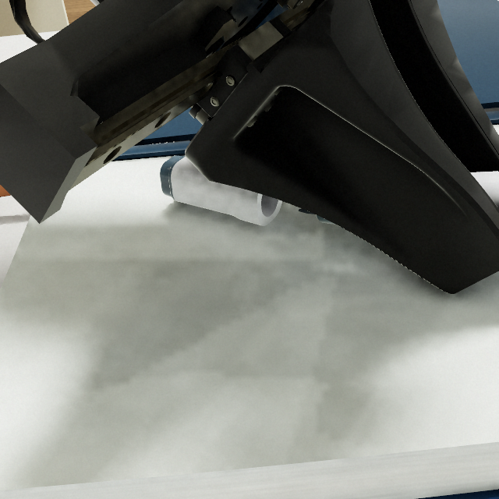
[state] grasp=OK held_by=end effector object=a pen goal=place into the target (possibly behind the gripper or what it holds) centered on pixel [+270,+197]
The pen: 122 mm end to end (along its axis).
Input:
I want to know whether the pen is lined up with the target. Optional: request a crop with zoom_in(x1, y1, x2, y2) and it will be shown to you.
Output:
zoom_in(220, 160, 320, 260)
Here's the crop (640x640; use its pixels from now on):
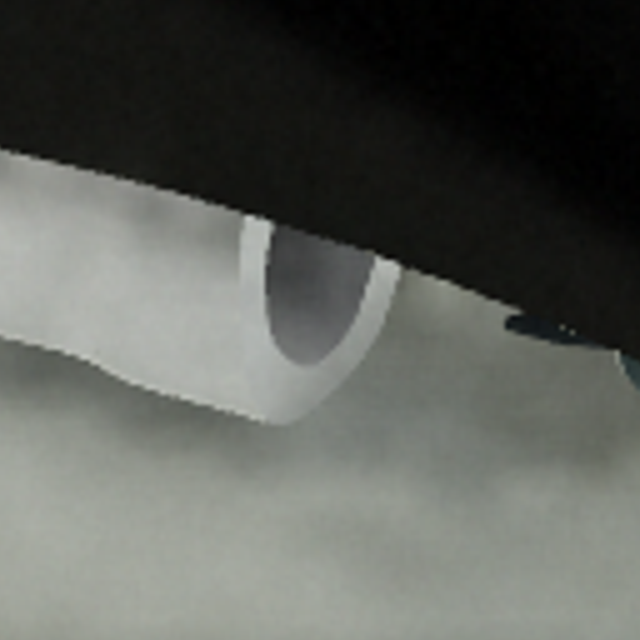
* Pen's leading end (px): [506, 324]
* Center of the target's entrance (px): [325, 244]
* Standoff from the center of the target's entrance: 9 mm
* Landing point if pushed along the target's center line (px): [336, 285]
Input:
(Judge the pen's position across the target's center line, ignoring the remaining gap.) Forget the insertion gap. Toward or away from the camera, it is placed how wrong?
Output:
Too far away from the camera
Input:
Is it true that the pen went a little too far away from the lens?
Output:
Yes
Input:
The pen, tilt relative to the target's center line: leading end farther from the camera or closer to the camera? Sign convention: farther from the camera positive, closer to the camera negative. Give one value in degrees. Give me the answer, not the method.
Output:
8
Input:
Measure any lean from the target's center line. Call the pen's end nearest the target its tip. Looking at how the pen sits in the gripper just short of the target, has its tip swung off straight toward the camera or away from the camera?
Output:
Its tip has swung 8° away from the camera.
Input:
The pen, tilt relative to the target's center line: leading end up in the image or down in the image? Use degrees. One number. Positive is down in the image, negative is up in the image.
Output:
12
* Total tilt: 15°
